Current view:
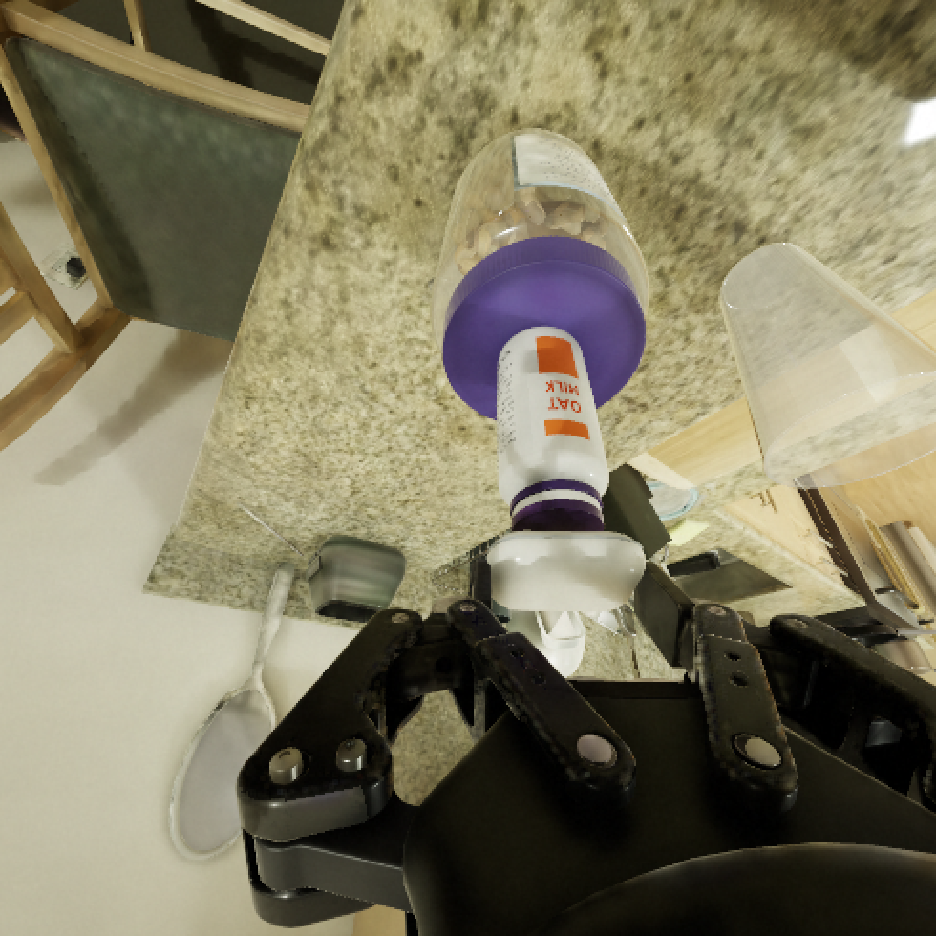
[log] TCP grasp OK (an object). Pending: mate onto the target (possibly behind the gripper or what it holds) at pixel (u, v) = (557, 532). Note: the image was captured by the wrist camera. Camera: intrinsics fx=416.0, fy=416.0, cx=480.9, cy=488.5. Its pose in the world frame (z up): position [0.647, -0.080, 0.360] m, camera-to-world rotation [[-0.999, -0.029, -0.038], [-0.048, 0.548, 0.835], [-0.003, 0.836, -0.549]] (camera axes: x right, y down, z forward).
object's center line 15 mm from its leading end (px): (563, 586)
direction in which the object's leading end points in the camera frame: [0.03, -0.76, 0.65]

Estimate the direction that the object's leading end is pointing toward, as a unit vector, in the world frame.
[-0.03, 0.13, -0.99]
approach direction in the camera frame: [0.00, -0.84, 0.55]
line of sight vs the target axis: 63.1°

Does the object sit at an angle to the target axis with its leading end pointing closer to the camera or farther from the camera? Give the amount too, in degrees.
farther, 7.7°

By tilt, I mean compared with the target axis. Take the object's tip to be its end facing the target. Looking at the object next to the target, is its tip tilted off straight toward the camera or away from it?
Its tip is tilted off away from the camera.

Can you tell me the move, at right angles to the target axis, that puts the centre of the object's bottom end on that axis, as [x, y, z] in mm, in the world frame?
[0.2, 0.0, 0.0]
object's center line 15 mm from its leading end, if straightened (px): (563, 588)

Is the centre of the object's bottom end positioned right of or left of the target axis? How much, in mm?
right, 0.2 mm
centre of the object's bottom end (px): (559, 553)
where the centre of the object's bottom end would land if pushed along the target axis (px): (557, 532)
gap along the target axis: 9.6 mm

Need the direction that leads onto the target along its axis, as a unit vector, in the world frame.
[0.00, 0.00, -1.00]
